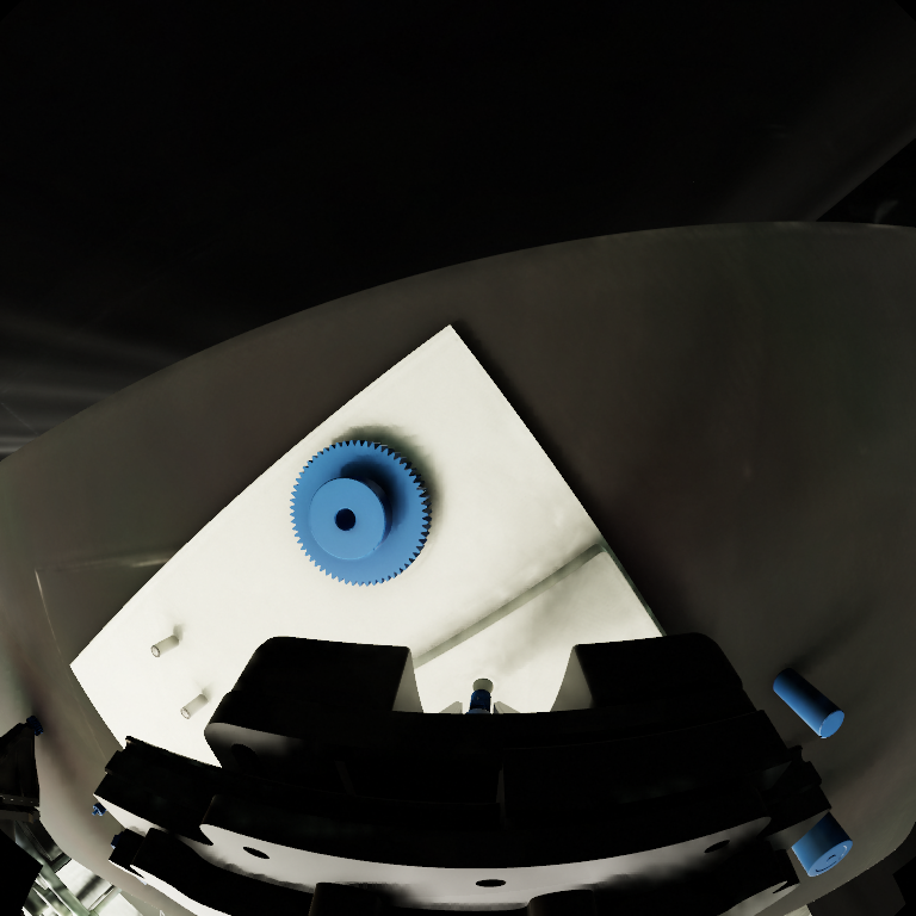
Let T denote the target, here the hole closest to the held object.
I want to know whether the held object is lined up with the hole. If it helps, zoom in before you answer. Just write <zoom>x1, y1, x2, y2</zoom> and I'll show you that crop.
<zoom>400, 640, 520, 760</zoom>
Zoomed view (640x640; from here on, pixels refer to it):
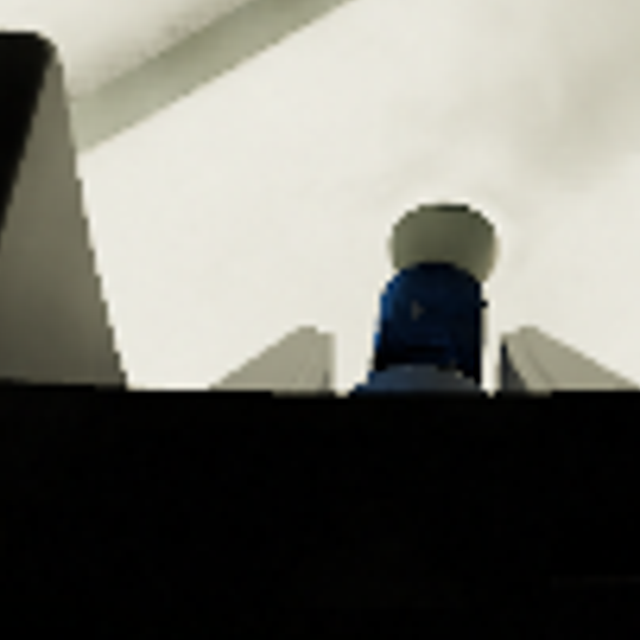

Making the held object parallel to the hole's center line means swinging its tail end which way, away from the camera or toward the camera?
Away

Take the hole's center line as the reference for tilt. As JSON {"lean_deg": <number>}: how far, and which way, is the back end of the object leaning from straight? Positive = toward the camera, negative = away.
{"lean_deg": 5}

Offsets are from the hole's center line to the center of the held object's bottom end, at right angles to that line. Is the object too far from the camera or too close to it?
Too close to the camera, by 2 mm.
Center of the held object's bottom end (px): (433, 304)
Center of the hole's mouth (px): (444, 248)
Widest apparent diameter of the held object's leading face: 108 px
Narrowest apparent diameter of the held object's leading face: 91 px
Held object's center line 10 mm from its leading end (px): (426, 367)
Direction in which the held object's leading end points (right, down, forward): [0.10, 0.05, 0.99]
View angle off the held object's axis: 28 deg
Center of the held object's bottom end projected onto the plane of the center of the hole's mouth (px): (443, 225)
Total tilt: 5 deg
